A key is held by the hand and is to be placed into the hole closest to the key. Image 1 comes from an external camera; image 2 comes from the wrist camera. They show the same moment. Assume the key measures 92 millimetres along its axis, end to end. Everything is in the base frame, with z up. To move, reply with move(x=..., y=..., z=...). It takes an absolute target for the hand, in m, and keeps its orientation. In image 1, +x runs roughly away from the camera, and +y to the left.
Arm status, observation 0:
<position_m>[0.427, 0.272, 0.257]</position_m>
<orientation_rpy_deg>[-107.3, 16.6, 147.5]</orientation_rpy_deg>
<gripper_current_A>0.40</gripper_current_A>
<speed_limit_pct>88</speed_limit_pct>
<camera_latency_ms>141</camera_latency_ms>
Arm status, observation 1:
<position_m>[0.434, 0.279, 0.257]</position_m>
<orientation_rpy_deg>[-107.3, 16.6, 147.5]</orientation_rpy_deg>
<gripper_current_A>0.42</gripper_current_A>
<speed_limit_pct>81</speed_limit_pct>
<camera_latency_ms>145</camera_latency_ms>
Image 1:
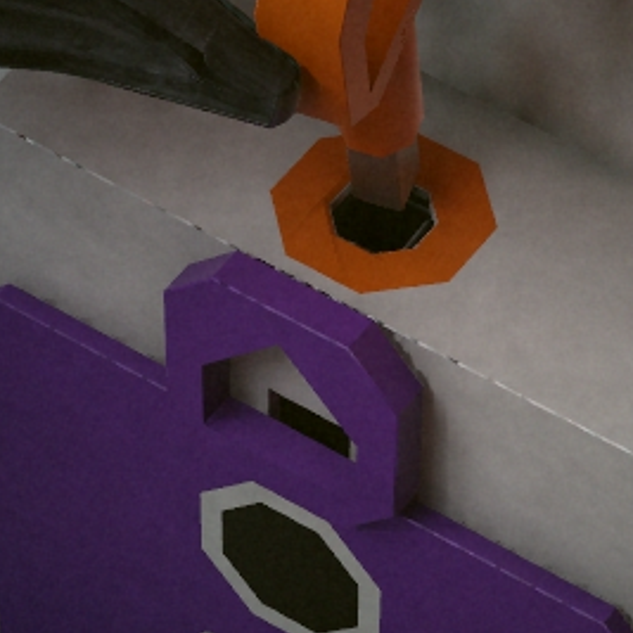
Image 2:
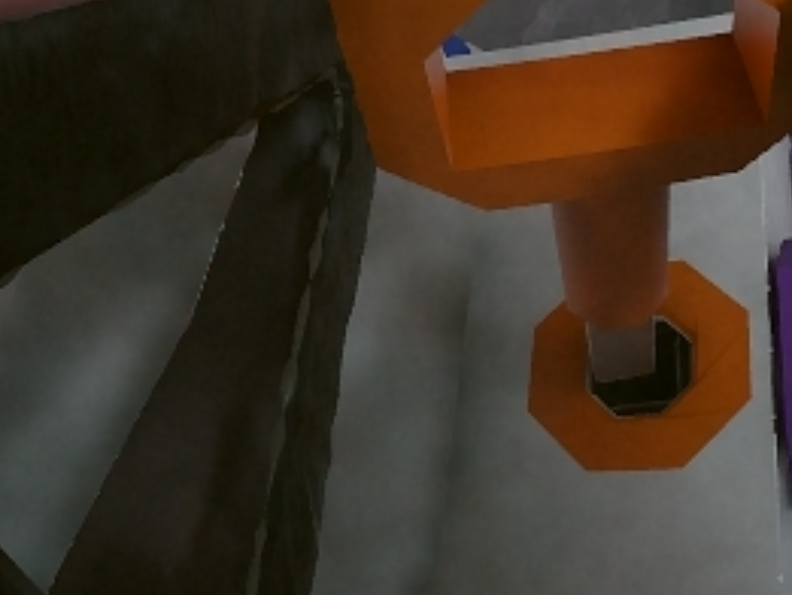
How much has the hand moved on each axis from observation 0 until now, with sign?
[0.007, 0.007, 0.000]
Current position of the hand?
[0.434, 0.279, 0.257]
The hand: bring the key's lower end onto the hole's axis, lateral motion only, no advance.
move(x=0.433, y=0.280, z=0.257)
